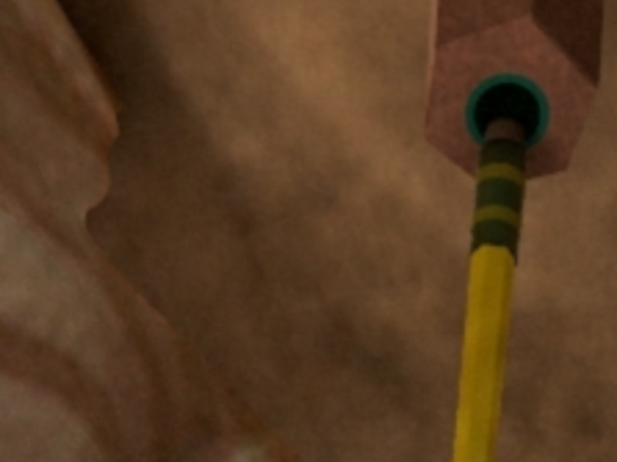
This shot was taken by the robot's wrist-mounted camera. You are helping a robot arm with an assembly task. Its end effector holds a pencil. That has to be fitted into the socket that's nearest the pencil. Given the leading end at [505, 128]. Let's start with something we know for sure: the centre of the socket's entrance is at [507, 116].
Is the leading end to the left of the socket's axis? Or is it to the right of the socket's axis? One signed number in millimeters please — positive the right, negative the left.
0
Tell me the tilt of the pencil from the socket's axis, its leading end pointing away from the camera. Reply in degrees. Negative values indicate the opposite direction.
-9
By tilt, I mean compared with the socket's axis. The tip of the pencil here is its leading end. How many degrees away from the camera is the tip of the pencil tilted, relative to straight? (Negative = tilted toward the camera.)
-9°
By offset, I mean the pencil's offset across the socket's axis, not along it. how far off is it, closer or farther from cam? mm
farther, 2 mm
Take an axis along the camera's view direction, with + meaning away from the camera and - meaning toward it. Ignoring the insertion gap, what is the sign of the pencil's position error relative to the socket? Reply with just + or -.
+
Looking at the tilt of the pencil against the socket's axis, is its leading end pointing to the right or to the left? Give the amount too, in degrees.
3° right
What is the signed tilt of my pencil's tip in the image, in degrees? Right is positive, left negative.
3°
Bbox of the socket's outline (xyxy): [473, 82, 540, 147]
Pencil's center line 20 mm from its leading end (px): [491, 275]
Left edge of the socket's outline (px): [473, 115]
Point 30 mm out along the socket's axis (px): [495, 319]
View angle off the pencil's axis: 57°
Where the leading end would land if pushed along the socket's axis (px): [505, 126]
